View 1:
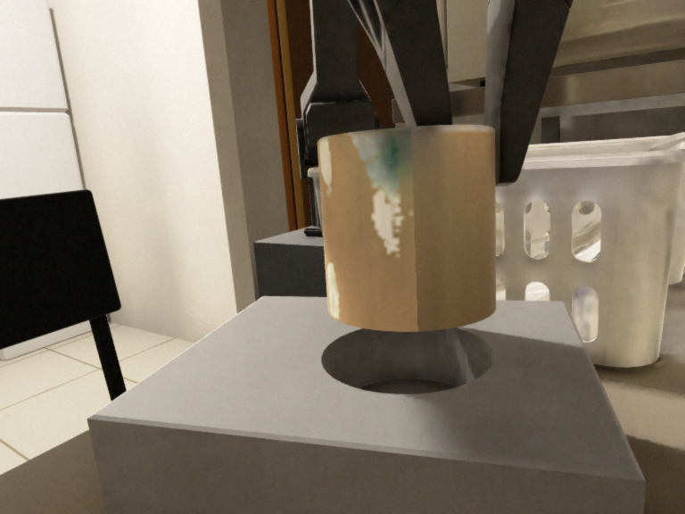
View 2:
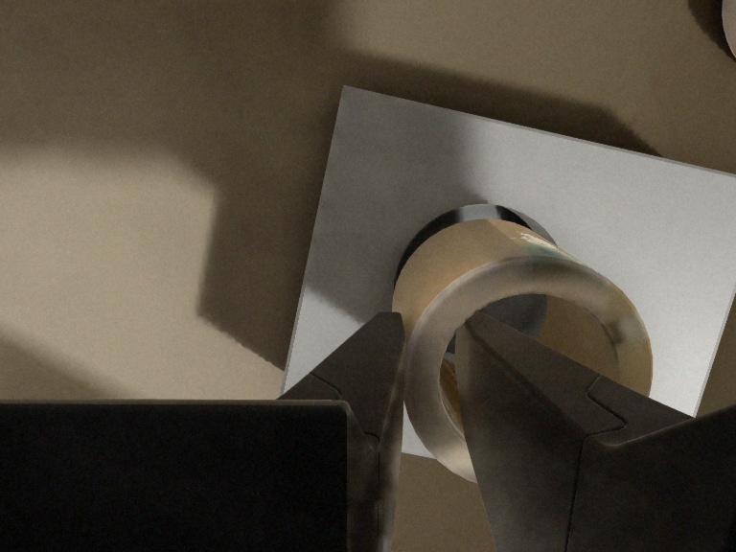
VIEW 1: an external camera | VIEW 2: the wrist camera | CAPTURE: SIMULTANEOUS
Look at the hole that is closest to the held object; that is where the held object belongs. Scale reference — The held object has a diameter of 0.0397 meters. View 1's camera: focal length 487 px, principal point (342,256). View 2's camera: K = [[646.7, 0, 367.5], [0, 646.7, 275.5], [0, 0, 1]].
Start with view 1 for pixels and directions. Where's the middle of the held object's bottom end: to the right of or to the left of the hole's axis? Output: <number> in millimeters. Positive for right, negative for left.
1.7
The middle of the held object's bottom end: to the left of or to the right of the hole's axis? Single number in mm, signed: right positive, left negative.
1.7
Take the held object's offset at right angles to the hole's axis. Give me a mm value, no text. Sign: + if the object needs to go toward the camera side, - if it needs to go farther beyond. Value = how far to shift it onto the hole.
1.6
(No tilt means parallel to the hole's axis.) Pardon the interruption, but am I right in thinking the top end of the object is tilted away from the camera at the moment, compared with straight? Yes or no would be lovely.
Yes
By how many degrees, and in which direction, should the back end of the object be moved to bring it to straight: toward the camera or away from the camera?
3°, toward the camera
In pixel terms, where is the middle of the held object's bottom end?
(410,305)
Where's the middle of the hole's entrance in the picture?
(405,352)
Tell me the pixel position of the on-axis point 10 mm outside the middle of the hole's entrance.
(403,313)
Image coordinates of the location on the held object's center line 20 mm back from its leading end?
(407,223)
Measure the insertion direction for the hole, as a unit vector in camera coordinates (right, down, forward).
[0.07, 0.97, 0.22]
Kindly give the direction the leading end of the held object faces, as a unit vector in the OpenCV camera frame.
[0.06, 0.98, 0.16]
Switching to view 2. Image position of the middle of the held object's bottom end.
(483,309)
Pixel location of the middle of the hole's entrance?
(481,292)
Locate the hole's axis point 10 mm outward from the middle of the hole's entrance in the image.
(489,301)
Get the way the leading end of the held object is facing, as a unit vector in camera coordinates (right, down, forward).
[0.00, -0.23, 0.97]
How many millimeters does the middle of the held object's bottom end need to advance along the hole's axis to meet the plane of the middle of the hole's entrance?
11.5 mm
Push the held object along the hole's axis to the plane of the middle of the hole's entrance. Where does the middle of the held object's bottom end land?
(473,298)
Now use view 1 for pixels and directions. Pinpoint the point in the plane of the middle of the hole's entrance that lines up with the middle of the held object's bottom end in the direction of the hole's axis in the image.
(412,349)
